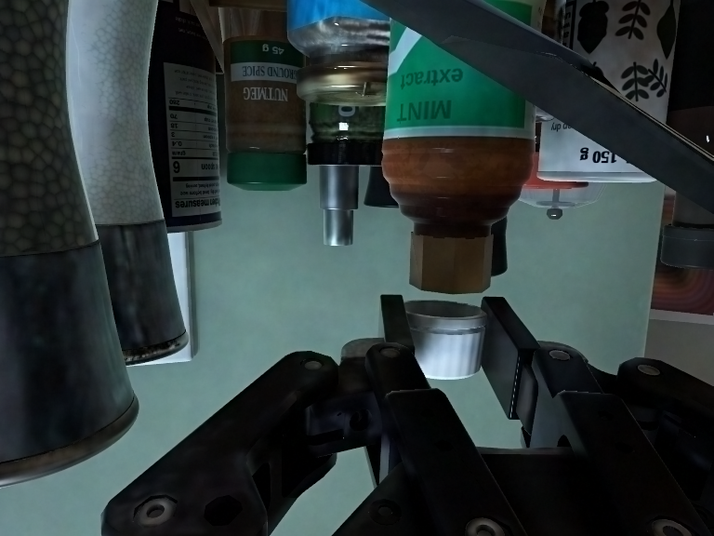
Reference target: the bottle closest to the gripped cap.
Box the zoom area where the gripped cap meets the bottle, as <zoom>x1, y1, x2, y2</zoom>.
<zoom>350, 210, 530, 390</zoom>
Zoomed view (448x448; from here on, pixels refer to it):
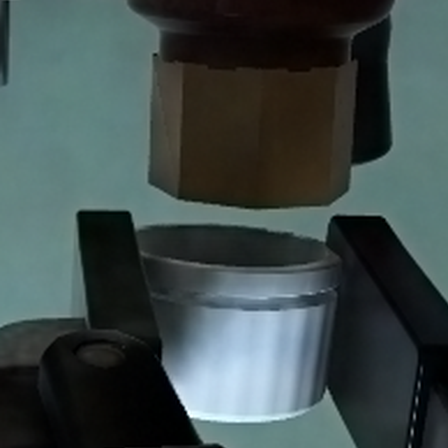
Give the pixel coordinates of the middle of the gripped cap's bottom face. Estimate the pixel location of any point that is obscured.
[225, 244]
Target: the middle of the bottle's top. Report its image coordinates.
[247, 186]
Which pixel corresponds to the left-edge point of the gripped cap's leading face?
[110, 236]
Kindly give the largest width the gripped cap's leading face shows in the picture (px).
235
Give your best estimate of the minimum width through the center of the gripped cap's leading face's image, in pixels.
46
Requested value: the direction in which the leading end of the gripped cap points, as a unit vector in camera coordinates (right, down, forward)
[0.04, -0.99, -0.13]
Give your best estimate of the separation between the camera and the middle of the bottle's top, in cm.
16.3 cm
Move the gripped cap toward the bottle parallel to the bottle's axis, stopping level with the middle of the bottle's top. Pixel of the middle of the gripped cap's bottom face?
[228, 178]
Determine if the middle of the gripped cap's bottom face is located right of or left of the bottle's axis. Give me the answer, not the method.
left
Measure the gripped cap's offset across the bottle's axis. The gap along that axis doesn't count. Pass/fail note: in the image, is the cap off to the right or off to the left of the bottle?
Off to the left
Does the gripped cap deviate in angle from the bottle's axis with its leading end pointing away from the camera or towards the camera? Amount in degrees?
3 deg away
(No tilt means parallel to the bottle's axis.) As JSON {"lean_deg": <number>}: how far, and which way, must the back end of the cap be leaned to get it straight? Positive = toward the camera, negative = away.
{"lean_deg": -3}
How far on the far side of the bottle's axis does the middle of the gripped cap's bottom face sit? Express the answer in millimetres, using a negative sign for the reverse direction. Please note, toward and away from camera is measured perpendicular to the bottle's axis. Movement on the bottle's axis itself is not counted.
4.1
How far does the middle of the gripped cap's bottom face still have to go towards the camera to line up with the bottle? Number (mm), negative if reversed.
4.1
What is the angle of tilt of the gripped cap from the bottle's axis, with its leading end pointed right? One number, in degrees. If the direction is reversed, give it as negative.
1
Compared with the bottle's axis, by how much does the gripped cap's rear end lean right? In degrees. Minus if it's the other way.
-1
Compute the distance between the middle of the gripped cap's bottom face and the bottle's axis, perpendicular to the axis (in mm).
4.8
